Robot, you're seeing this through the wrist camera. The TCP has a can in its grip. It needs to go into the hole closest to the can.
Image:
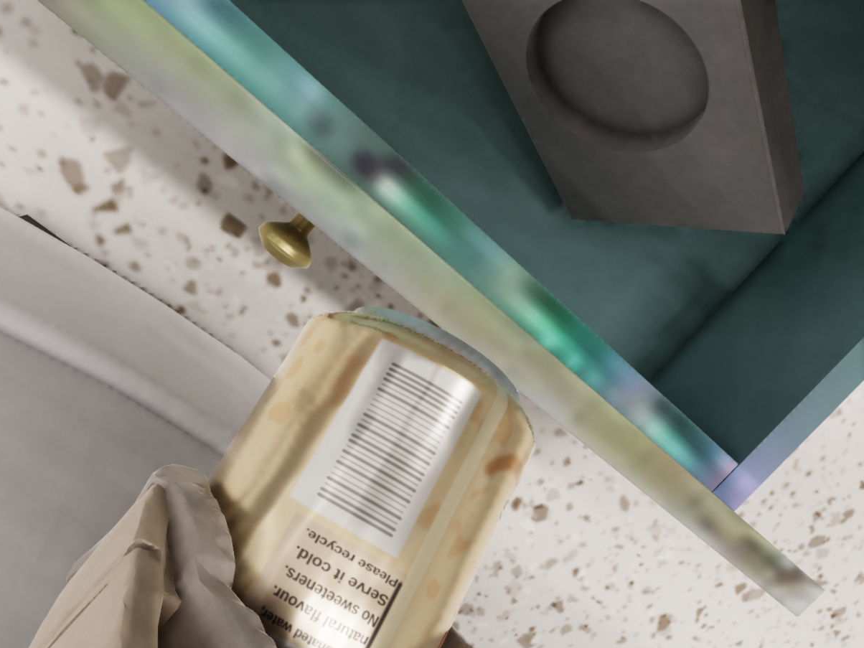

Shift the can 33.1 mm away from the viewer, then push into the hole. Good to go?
No. Tilt the can's tail end 3° to the left, pivoting on its leading end. Then make that move, and slide it straight in.
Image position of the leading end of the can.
(434, 358)
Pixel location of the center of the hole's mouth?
(611, 81)
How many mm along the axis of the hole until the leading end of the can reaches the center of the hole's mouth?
137.3 mm
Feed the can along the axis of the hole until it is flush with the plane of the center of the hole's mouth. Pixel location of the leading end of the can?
(653, 13)
